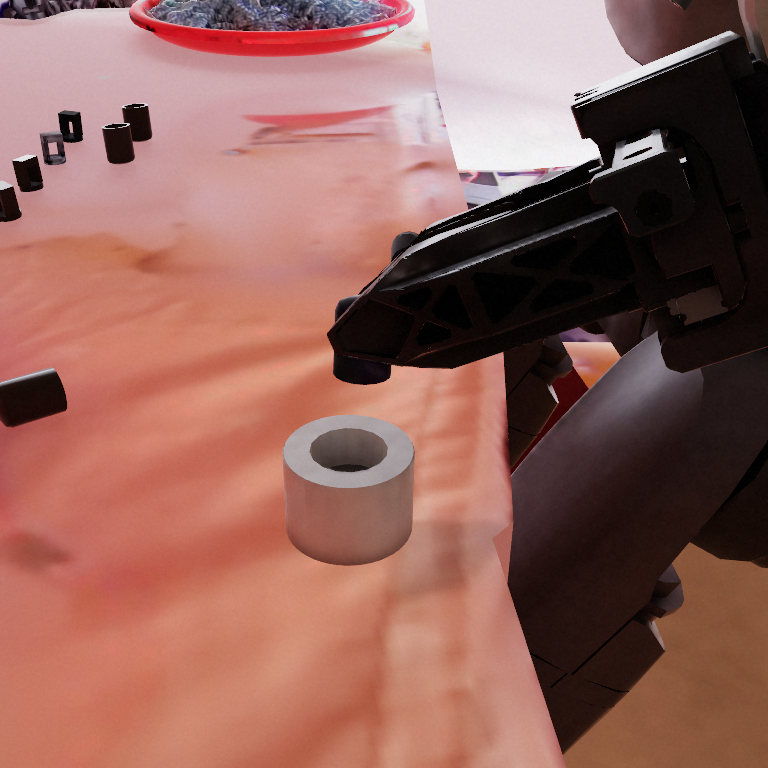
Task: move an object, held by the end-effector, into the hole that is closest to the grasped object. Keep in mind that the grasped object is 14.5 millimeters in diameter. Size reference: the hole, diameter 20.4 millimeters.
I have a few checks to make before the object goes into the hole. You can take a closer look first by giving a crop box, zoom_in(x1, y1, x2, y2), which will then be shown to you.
zoom_in(250, 340, 460, 550)
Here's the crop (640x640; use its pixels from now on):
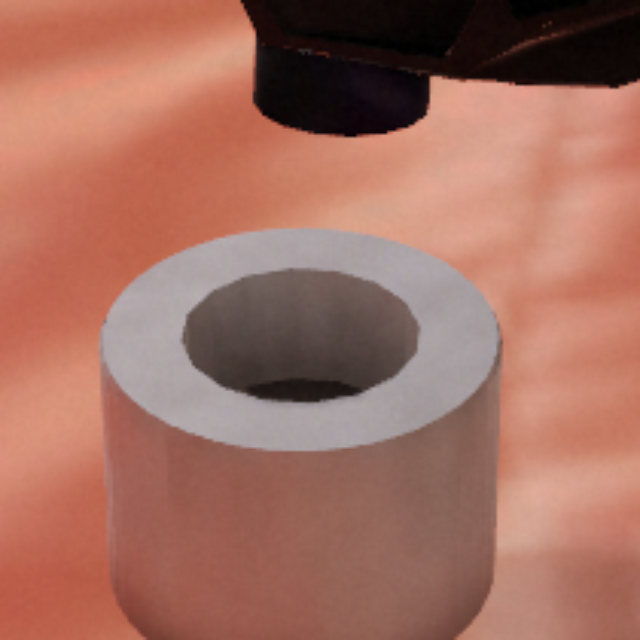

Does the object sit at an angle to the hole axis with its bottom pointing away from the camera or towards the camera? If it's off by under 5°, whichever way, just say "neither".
Towards

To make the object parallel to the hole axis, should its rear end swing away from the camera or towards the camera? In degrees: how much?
Towards, 7.0°

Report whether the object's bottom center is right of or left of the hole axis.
Right

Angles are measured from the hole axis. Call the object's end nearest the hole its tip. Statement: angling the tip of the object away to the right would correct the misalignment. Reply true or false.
true

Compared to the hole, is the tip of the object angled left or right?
Left.

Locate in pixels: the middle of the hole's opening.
x=301, y=333

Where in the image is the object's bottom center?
x=341, y=101

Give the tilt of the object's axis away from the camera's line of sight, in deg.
67.2°

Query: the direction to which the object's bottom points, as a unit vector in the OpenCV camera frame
[-0.05, 0.92, 0.40]

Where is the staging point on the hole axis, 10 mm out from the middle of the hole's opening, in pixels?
x=300, y=235
